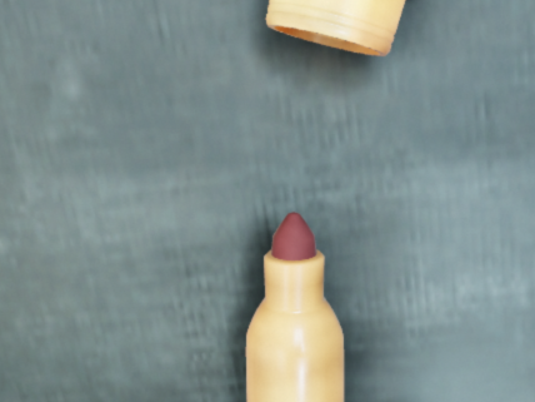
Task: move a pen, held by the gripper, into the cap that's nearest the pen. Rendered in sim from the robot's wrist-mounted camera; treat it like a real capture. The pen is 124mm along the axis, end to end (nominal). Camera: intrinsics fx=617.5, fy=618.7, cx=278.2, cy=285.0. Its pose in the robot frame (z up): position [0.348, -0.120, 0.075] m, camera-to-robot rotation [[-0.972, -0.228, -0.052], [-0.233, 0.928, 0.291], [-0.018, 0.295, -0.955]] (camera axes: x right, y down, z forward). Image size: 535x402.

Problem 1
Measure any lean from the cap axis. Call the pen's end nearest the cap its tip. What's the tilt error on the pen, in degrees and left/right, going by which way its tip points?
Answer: 14.2° left
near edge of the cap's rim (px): (327, 35)
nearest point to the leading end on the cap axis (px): (287, 202)

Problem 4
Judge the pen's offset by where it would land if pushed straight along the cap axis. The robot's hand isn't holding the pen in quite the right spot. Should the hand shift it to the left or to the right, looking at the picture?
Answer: It should shift it to the left.

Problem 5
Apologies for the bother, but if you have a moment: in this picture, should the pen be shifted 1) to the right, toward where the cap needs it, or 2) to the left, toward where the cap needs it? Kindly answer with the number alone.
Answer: 2

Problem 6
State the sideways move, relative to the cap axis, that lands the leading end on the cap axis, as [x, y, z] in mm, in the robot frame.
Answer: [0.7, 0.0, -4.8]
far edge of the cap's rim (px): (326, 45)

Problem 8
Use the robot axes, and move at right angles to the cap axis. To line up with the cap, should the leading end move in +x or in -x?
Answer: +x
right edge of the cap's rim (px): (379, 54)
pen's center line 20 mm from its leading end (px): (295, 381)
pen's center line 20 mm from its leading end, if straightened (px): (251, 381)

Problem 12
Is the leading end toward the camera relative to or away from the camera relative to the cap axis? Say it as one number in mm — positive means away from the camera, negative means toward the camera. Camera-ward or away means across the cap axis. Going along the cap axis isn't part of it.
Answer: -4.7

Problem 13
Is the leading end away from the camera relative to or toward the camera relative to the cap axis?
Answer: toward
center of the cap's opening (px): (326, 40)

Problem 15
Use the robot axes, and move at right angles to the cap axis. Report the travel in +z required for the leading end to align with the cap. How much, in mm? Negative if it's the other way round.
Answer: -4.8

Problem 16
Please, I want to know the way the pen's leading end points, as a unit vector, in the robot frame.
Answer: [0.25, -0.97, 0.06]

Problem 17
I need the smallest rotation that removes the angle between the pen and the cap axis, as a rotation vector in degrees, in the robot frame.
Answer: [3, 0, -14]
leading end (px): (293, 211)
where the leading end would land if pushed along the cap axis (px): (336, 39)

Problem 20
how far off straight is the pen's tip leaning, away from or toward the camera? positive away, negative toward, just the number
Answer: -3.8°
